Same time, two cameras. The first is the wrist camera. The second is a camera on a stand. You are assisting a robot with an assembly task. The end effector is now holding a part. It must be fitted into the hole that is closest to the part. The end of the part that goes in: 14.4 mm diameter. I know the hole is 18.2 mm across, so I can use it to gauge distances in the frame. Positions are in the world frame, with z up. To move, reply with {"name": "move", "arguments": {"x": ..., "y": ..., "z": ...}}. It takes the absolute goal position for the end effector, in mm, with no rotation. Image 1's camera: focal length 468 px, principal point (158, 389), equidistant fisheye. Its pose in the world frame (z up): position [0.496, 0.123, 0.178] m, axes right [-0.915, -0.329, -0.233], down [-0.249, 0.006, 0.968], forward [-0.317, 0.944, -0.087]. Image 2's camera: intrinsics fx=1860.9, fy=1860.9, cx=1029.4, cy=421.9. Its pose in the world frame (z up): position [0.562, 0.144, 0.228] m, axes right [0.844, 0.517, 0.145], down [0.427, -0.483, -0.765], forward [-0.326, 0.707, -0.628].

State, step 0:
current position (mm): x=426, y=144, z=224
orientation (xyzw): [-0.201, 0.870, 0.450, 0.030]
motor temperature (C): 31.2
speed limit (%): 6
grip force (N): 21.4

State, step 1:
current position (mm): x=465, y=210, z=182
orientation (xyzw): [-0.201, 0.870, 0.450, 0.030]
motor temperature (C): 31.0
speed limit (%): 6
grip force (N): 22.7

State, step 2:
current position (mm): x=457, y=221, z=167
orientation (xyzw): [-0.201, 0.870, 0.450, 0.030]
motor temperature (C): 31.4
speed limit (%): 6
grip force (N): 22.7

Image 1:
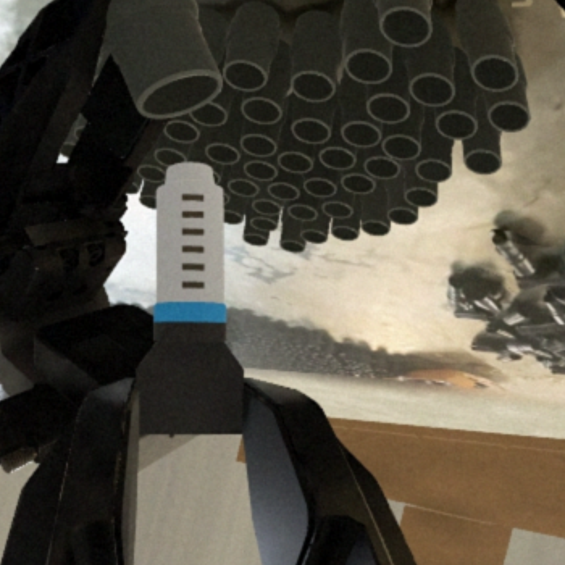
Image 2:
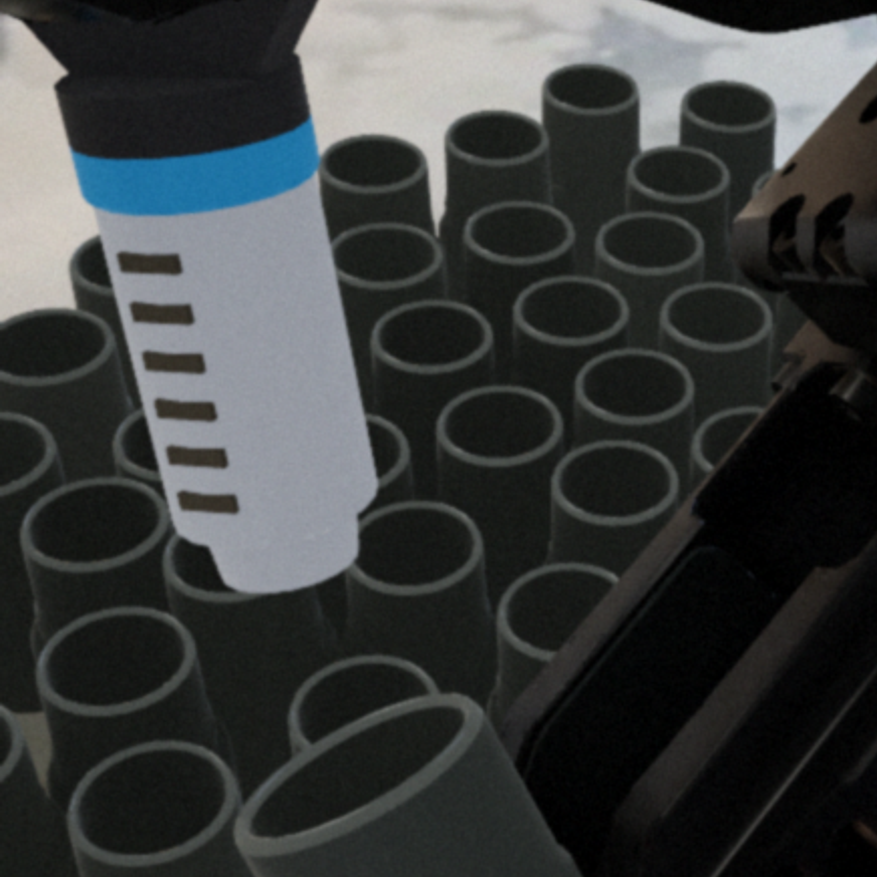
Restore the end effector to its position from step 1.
{"name": "move", "arguments": {"x": 465, "y": 210, "z": 182}}
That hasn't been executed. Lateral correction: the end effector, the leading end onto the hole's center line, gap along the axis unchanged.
{"name": "move", "arguments": {"x": 454, "y": 219, "z": 165}}
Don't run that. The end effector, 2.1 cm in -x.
{"name": "move", "arguments": {"x": 436, "y": 221, "z": 167}}
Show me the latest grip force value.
22.7 N
